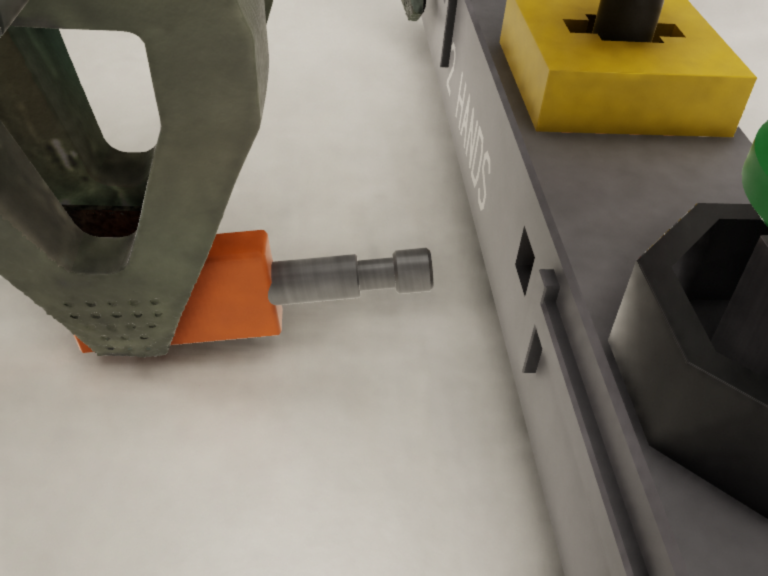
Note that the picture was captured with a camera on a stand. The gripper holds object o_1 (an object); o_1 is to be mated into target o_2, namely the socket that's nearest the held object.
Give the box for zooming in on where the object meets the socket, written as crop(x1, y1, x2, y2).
crop(220, 60, 570, 410)
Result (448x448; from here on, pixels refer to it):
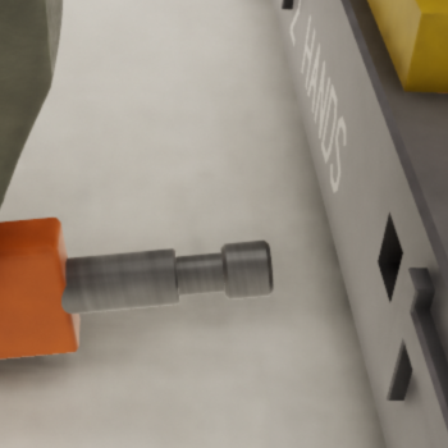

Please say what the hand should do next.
Tilt the object's tail end 6° up in the image and 5° toward the camera, pivoting on its leading end. Shift the object 1.6 mm up in the image. Then push it straight in.

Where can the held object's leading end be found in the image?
[270, 267]

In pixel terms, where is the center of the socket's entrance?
[390, 257]

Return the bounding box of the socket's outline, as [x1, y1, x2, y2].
[378, 211, 403, 304]

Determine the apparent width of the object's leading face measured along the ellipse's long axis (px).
56

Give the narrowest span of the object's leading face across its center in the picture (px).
4

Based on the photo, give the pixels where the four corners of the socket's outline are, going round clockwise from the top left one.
[389, 211], [403, 252], [390, 304], [378, 262]

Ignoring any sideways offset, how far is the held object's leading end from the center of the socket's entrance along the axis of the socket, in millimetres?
17.1 mm

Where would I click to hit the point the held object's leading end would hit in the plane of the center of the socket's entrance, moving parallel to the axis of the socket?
[389, 268]
